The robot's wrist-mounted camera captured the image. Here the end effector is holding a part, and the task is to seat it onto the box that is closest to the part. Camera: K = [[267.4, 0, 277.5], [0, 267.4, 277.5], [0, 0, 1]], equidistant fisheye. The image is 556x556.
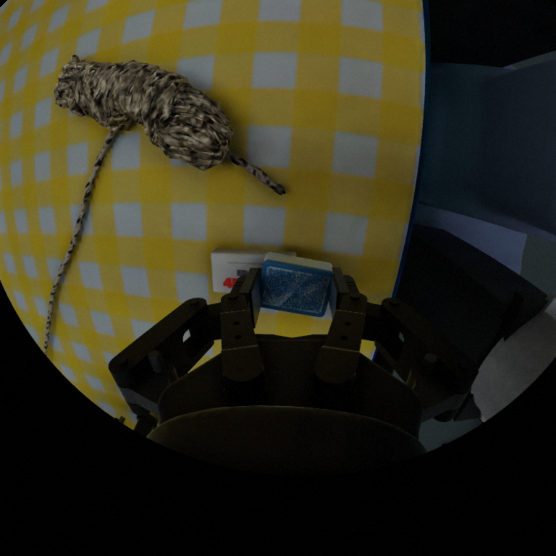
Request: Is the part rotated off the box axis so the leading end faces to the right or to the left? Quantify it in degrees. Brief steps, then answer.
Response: Leading end at x=295, y=277
10 mm back along its center line: x=295, y=284
If it were straight, that would be at x=295, y=284
The difference has a component of 0.1 px to the right
At about 1.6 px/mm, that's 0.1 / 1.6 = 0.1 mm
Its back end leans asin(0.1 / 10) = 1° that way, so its leading end points to the left
=> Left, 1°
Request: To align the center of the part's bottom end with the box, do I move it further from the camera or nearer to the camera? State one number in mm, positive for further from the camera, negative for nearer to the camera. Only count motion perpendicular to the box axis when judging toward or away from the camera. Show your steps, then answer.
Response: Leading end at x=295, y=277, box at x=252, y=275
Gap along the axis ≈ 6.1 mm
Pushed straight on, it lands at x=295, y=274
Its miss has a component of 11.4 px nearer to the camera
Scale that way ≈ 1.34 px/mm
Offset = 11.4 / 1.34 = 8.5 mm
=> 8.5
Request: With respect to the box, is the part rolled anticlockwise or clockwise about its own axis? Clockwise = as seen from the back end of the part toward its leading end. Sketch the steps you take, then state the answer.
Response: Across its leading end, its midline runs from x=264, y=272 to x=326, y=283
Matched to the box, that would run from x=263, y=276 to x=327, y=279
So it's rolled about 7° clockwise
=> Clockwise
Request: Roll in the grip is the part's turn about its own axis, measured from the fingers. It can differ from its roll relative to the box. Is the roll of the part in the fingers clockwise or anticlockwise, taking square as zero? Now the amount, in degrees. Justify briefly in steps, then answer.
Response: Across its leading end, its midline runs from x=264, y=272 to x=326, y=283
Square in the fingers, that would run from x=263, y=278 to x=327, y=277
So it's rolled about 11° clockwise
=> Clockwise, 11°
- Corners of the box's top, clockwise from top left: x=209, y=252, x=296, y=256, x=293, y=298, x=212, y=292
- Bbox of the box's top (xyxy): [209, 252, 296, 298]
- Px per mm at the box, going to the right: 1.4
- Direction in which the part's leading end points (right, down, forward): [0.07, -0.41, 0.91]
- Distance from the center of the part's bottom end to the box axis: 30.0 mm
